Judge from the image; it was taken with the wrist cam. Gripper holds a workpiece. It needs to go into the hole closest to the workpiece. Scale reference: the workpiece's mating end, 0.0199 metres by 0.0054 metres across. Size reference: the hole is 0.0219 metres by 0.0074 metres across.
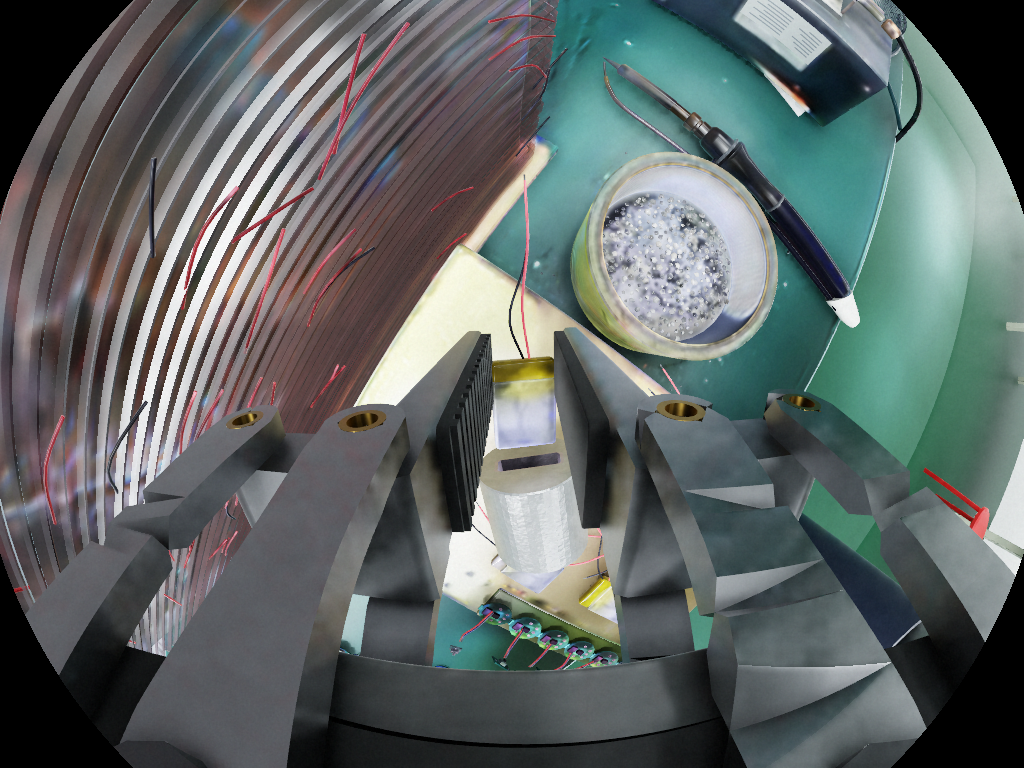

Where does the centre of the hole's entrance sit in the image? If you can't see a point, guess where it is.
(528,461)
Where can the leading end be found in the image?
(525,443)
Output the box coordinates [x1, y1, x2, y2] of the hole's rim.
[497, 452, 561, 471]
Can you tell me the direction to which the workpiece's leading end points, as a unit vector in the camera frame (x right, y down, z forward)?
[0.04, 0.94, 0.34]
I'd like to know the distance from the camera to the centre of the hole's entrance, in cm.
12.9 cm
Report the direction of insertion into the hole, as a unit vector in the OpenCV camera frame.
[0.16, 0.93, 0.33]
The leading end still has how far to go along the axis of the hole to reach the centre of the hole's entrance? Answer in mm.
8.2 mm
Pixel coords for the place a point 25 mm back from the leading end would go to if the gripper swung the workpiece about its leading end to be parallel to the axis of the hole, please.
(513,372)
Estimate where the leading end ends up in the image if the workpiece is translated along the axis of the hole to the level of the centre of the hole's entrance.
(528,464)
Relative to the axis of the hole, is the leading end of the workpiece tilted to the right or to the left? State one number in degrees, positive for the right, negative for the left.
-7
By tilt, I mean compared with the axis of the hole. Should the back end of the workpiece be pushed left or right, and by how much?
Left, 7°
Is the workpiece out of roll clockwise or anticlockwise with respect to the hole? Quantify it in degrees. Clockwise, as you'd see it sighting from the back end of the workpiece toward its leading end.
9 degrees anticlockwise
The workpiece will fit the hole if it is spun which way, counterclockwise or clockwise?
clockwise
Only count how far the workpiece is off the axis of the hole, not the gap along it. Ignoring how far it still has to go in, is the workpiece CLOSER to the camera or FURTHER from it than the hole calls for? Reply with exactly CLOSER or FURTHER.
CLOSER
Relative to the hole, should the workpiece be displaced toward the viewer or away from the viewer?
Away from the viewer
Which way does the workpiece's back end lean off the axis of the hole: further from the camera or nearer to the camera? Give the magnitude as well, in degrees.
1 degree nearer
